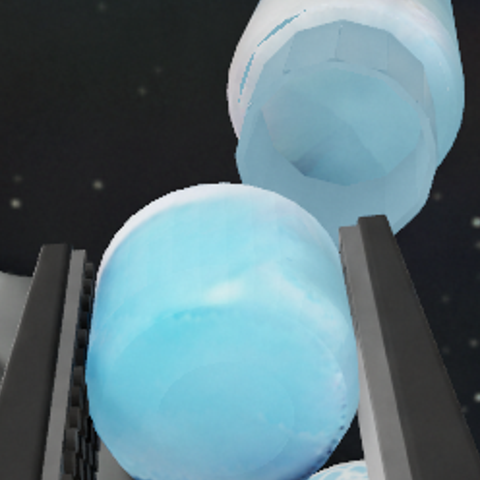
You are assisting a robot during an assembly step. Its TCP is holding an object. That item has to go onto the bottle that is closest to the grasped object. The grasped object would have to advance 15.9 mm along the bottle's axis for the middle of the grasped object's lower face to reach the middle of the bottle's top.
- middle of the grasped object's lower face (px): (222, 295)
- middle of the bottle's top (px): (336, 158)
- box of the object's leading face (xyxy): [96, 183, 345, 399]
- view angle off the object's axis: 30°
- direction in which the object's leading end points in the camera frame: [-0.10, -0.40, 0.91]
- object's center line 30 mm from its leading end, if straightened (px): (193, 389)
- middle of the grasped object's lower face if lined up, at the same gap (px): (331, 191)
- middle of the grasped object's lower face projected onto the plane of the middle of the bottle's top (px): (234, 256)

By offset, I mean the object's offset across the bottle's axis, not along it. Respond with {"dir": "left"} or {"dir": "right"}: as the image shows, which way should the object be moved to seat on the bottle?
{"dir": "right"}

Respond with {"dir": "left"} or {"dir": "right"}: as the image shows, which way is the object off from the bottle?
{"dir": "left"}

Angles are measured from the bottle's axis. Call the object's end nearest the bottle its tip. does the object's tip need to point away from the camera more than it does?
yes

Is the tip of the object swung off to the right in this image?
No.

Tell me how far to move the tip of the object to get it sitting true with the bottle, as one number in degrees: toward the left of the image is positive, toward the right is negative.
-9°

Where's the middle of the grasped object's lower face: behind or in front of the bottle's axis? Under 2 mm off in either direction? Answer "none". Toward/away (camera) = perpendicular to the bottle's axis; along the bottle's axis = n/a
behind
